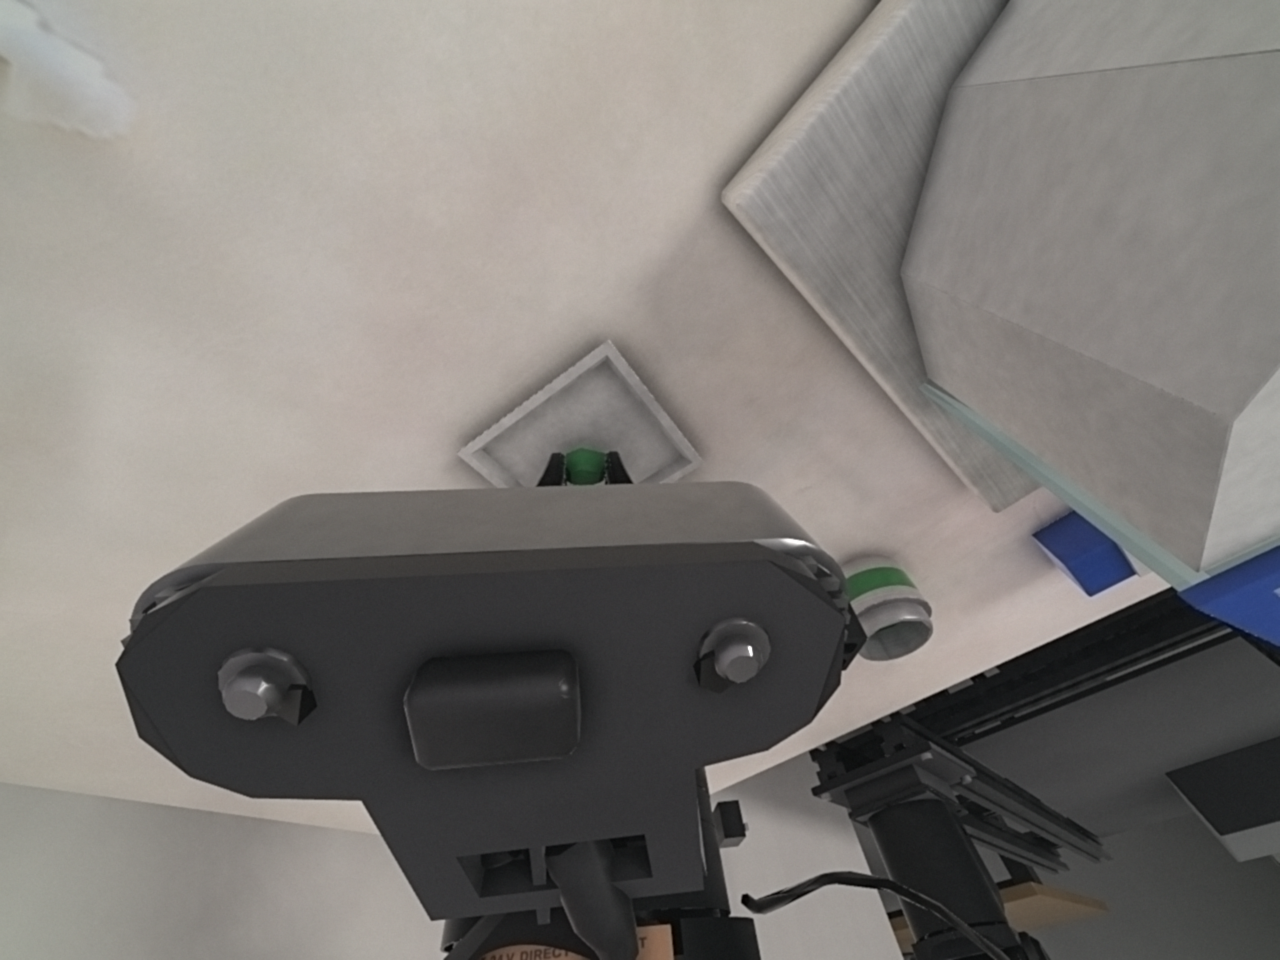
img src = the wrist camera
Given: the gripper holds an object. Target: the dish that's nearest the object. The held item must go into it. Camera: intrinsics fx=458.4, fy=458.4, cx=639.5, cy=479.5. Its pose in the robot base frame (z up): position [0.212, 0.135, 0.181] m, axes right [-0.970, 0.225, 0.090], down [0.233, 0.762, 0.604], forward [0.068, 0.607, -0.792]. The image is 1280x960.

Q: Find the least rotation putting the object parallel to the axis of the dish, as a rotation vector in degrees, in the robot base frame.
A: [4, -1, 0]
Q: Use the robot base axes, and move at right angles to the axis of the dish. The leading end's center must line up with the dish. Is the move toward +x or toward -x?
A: +x
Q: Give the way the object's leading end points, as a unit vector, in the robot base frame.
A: [-0.02, -0.08, -1.00]
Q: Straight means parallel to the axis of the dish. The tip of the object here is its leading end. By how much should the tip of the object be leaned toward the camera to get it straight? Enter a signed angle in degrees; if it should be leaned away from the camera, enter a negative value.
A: -5°
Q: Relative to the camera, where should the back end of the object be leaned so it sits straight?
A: Toward the camera
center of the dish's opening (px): (584, 458)
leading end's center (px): (584, 459)
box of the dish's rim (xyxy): [470, 355, 692, 537]
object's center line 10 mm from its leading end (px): (584, 473)
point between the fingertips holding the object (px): (585, 469)
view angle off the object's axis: 39°
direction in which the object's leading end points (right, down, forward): [-0.09, -0.67, 0.74]
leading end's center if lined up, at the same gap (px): (584, 464)
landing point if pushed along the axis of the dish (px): (584, 453)
